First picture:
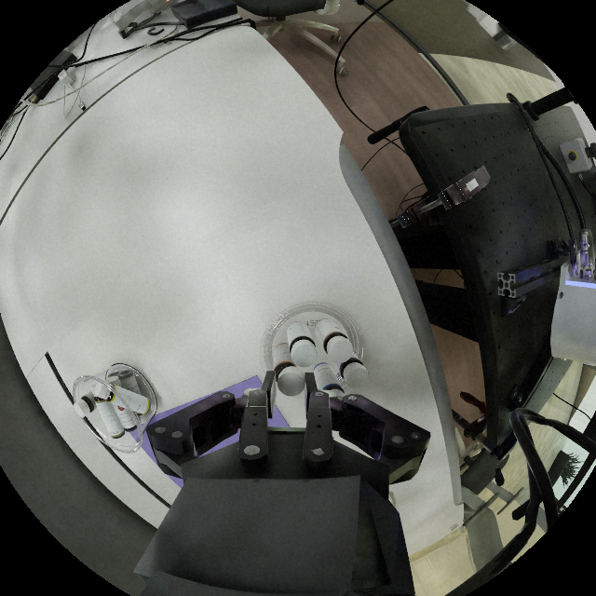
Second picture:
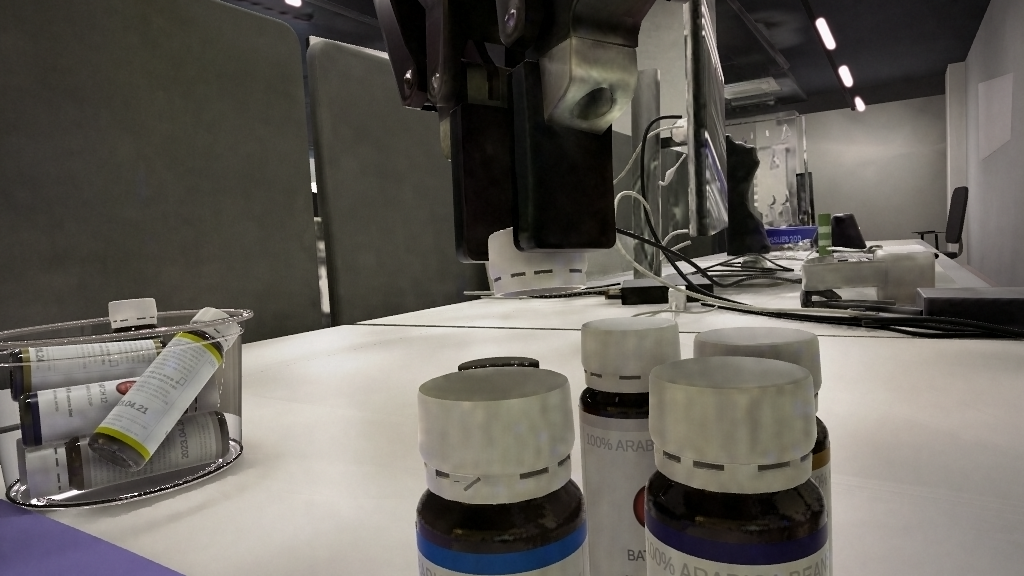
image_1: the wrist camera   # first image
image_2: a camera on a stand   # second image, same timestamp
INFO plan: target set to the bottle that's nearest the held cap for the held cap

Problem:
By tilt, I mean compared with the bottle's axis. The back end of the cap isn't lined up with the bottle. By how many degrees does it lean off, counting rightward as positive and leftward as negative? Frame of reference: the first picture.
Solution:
-9°

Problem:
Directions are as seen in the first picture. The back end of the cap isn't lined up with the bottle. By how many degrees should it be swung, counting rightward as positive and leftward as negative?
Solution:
+9°

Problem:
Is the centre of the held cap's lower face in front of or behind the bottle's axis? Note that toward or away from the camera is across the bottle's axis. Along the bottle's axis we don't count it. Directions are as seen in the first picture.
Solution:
In front

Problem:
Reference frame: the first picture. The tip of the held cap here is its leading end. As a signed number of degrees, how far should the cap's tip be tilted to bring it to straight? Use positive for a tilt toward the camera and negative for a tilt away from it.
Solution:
+4°

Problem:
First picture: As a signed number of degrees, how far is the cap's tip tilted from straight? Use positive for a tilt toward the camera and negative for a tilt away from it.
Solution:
-4°
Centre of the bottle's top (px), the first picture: (286, 379)
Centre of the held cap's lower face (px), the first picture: (292, 377)
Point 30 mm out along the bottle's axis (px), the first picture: (287, 396)
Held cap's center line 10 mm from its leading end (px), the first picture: (291, 382)
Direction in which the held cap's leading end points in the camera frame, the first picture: [0.08, -0.08, 0.99]
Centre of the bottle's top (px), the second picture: (498, 364)
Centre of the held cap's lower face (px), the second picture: (540, 291)
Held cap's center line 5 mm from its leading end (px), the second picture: (538, 269)
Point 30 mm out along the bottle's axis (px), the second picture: (490, 229)
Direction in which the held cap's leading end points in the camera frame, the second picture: [0.09, 0.99, -0.09]
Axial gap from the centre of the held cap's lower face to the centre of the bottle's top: 16 mm
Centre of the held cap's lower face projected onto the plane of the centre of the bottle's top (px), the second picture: (544, 360)
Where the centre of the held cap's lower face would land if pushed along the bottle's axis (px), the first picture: (291, 369)

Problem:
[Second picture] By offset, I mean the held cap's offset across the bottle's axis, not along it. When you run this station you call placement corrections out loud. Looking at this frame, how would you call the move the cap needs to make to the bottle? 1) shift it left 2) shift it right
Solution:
1

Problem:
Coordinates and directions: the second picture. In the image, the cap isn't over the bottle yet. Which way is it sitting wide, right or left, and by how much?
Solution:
Right, 10 mm
